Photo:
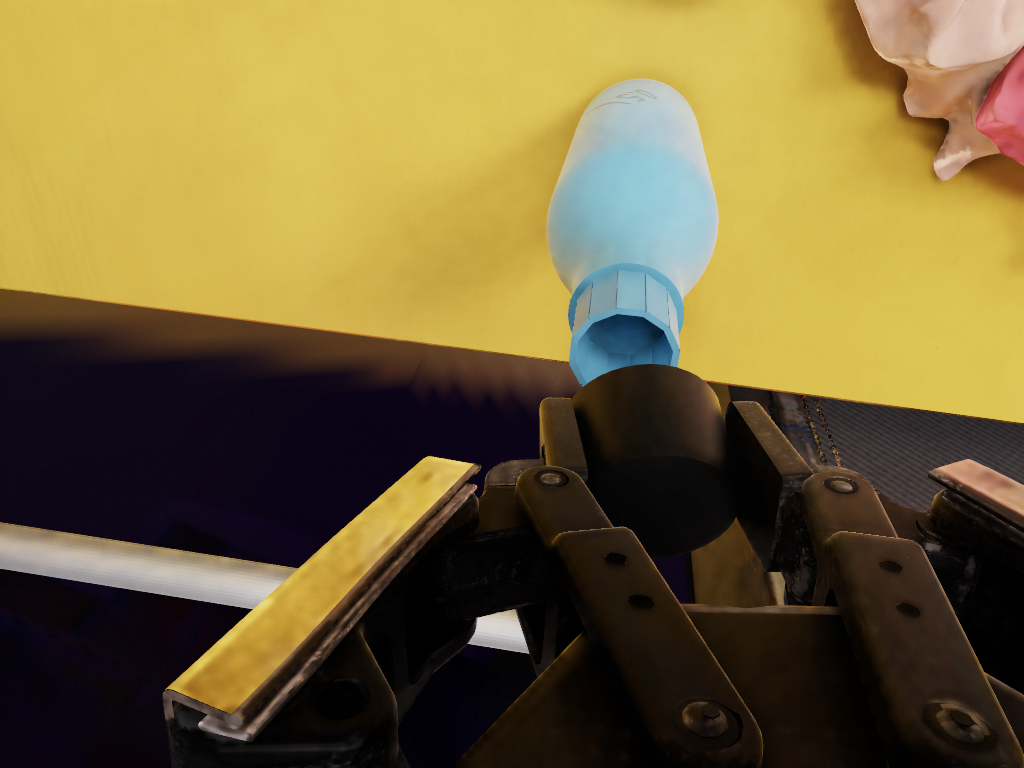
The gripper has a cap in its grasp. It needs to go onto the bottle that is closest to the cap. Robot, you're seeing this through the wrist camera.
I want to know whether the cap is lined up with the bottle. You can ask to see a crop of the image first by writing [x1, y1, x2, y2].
[390, 180, 820, 610]
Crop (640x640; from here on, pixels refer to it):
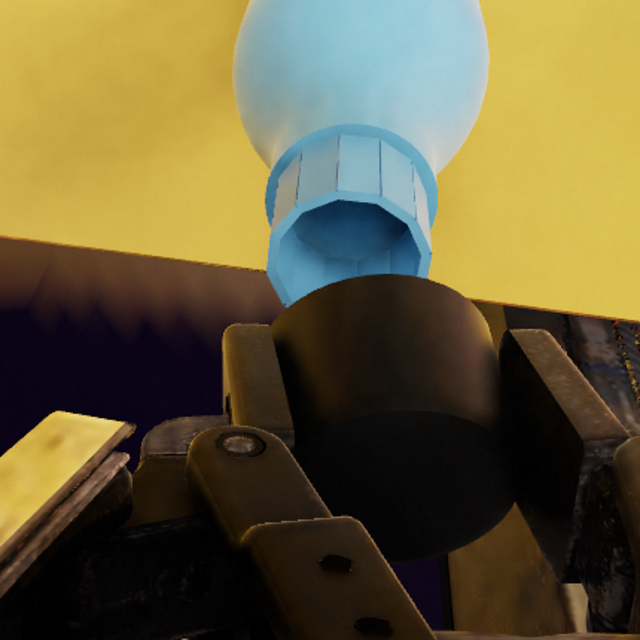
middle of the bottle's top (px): (347, 263)
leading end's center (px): (373, 360)
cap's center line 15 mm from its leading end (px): (385, 431)
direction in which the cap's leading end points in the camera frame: [0.01, -0.68, 0.73]
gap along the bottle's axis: 38.9 mm
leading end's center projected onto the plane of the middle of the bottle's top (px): (372, 241)
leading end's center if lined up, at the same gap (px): (344, 384)

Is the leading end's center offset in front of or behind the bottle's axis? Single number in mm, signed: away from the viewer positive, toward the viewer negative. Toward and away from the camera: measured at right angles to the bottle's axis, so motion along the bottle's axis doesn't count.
-4.9

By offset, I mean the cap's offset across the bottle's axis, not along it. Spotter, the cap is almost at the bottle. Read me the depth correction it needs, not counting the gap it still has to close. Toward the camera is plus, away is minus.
-4.9 mm

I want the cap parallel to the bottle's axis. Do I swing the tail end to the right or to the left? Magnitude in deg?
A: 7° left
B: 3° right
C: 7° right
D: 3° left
A

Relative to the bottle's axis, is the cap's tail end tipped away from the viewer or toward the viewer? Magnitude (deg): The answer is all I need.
10° away

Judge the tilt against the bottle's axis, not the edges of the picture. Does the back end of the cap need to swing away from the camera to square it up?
No
